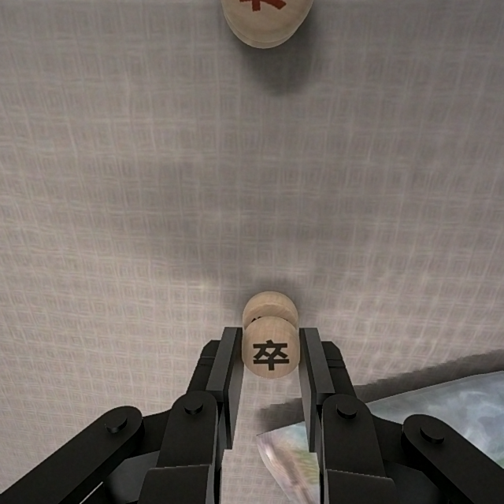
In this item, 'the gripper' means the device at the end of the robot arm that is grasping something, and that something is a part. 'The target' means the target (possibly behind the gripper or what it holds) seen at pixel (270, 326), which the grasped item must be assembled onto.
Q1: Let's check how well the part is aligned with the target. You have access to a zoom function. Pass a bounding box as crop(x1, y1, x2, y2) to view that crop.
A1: crop(190, 260, 310, 380)
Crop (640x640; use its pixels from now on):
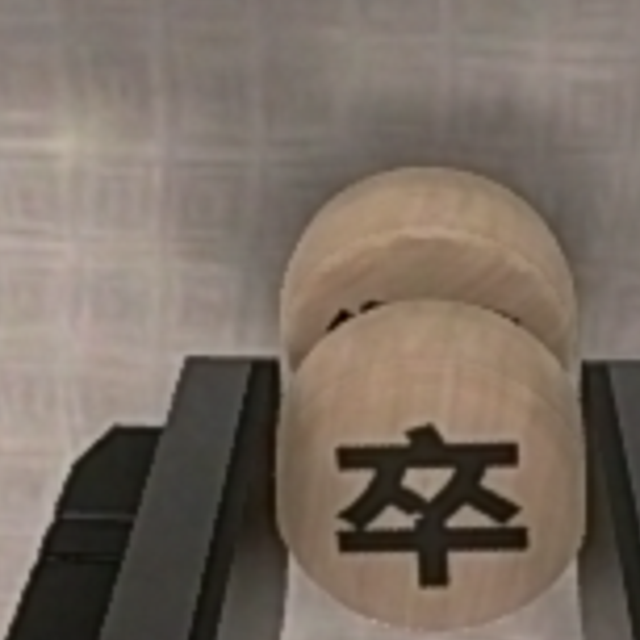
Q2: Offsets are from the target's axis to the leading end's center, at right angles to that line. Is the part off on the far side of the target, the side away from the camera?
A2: Yes
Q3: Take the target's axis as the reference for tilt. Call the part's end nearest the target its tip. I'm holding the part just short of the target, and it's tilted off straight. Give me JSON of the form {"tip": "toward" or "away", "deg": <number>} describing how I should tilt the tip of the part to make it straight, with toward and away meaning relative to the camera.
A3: {"tip": "toward", "deg": 9}
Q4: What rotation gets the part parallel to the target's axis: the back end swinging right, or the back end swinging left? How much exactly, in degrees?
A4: 0°
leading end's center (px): x=431, y=423
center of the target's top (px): x=426, y=355
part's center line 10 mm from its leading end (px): x=430, y=501
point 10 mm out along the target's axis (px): x=424, y=442
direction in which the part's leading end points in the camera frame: [0.07, -0.30, 0.95]
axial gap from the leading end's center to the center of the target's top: 4.4 mm
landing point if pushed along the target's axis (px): x=432, y=386
